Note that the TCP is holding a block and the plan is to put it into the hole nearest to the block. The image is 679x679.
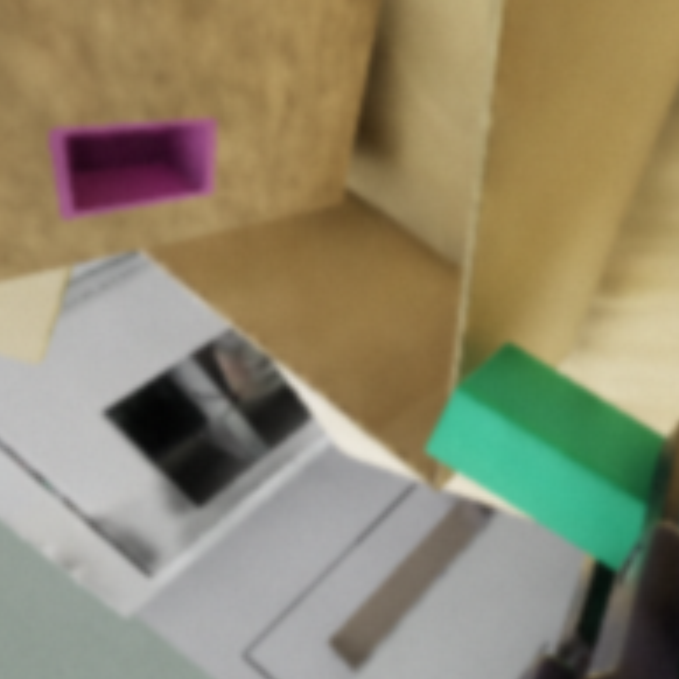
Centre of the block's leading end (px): (468, 391)
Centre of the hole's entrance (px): (143, 166)
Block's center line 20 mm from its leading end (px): (558, 446)
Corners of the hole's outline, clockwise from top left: (63, 134), (206, 124), (204, 190), (73, 212)
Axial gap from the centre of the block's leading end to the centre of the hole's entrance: 86.1 mm
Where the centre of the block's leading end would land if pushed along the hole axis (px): (156, 151)
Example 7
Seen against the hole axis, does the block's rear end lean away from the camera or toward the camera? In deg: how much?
7° away
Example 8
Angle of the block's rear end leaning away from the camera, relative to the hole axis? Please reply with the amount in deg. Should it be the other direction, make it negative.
+7
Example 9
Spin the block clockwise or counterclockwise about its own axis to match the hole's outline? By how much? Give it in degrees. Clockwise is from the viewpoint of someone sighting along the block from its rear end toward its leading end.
11° counterclockwise
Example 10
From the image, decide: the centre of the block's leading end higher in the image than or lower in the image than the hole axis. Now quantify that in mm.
4.2 mm higher
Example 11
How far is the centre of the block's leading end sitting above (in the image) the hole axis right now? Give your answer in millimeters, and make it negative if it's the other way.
+4.2
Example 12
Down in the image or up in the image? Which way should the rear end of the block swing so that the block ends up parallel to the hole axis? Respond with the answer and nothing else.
Down
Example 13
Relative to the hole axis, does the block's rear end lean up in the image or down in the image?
Up
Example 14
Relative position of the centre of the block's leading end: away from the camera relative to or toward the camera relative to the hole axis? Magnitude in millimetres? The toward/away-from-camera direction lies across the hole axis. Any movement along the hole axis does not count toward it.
0.2 mm away
